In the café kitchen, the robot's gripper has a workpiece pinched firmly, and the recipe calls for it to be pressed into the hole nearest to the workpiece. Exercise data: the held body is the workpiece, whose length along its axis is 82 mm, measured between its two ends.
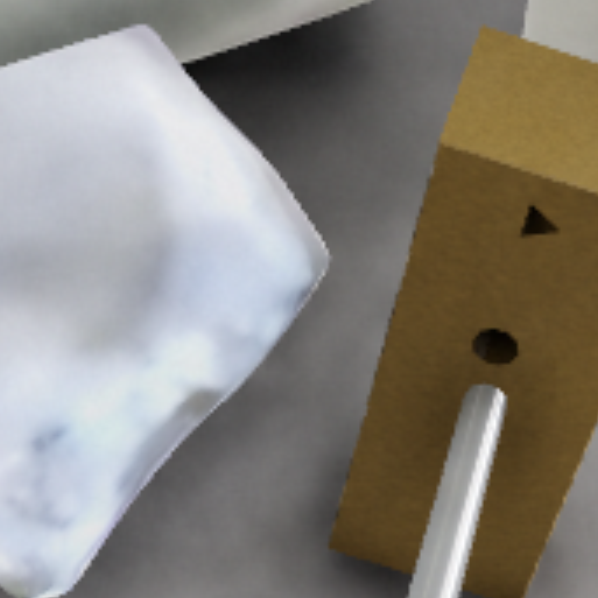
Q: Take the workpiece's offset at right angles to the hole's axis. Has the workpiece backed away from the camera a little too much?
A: Yes

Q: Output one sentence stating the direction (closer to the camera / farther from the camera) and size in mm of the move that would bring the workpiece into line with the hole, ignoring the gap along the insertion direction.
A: Move it 5 mm closer to the camera.

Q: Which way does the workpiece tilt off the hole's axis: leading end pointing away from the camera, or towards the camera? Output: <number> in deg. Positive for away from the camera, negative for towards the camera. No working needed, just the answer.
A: 2

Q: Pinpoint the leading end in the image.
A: [485, 400]

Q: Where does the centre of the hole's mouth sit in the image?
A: [495, 347]

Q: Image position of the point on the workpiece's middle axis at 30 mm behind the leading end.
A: [442, 562]

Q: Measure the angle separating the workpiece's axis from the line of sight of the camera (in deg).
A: 42 degrees

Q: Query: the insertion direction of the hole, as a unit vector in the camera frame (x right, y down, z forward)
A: [0.17, -0.67, 0.72]

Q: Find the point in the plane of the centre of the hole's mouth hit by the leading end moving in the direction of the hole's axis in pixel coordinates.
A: [493, 372]

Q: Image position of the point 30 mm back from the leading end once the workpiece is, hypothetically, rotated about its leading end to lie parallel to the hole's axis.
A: [439, 566]

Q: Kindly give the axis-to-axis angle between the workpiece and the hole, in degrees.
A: 2 degrees
